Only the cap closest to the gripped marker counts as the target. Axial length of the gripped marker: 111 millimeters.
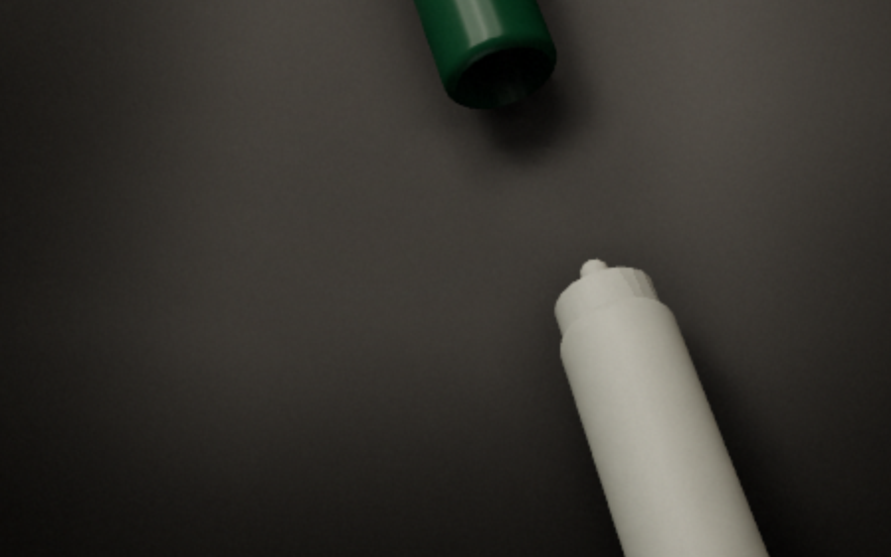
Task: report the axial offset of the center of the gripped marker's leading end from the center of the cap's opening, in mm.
35.3

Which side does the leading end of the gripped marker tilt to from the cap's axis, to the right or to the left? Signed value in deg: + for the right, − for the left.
1

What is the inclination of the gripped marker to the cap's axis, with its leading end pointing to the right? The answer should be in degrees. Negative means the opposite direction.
1

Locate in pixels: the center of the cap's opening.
(503, 78)

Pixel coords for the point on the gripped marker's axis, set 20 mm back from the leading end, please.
(630, 375)

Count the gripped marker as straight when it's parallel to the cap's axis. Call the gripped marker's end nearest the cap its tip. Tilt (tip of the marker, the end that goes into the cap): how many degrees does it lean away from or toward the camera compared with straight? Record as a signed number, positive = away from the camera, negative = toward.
12°

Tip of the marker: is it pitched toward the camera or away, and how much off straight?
Away, 12°

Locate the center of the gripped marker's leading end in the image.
(590, 262)
